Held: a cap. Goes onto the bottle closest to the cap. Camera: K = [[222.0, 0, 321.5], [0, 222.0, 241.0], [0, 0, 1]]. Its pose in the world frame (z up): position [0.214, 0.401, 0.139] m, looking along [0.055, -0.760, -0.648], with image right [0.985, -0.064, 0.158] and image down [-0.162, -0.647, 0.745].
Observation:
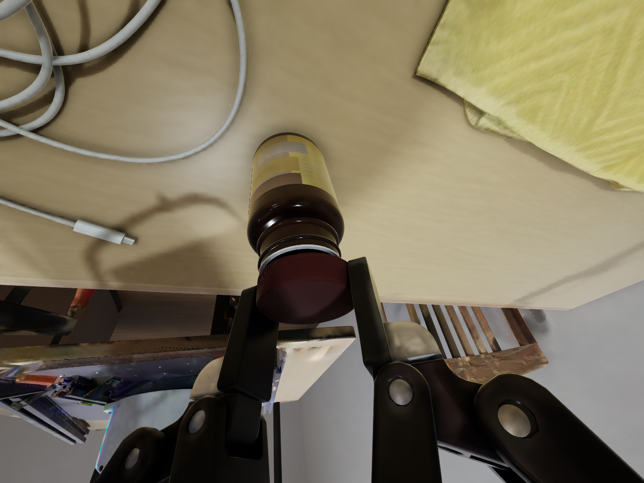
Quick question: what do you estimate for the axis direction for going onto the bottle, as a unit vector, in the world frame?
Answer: [0.00, 0.00, -1.00]
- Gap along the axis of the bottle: 3.1 mm
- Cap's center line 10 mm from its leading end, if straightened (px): (310, 304)
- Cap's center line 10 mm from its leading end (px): (309, 304)
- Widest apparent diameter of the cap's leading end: 98 px
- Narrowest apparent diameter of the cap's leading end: 51 px
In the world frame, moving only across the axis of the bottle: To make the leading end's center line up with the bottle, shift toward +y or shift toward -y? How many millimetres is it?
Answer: +y, 3.1 mm
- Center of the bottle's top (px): (302, 272)
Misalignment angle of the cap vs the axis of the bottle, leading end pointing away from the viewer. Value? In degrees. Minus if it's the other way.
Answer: 0
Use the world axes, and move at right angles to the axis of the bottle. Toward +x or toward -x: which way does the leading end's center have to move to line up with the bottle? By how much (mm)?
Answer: -x, 1.7 mm
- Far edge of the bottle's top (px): (304, 293)
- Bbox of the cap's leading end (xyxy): [257, 252, 355, 303]
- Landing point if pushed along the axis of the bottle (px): (307, 276)
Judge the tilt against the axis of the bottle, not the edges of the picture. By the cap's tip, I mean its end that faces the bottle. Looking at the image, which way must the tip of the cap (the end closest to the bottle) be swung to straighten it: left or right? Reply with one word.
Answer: left
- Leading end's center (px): (307, 282)
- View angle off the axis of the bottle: 57°
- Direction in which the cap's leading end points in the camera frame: [-0.09, -0.76, 0.65]
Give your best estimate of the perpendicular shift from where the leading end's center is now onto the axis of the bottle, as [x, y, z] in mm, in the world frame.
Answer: [-1.7, 3.1, 0.0]
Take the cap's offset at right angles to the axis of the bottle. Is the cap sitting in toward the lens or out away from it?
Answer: out
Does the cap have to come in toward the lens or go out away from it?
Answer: in
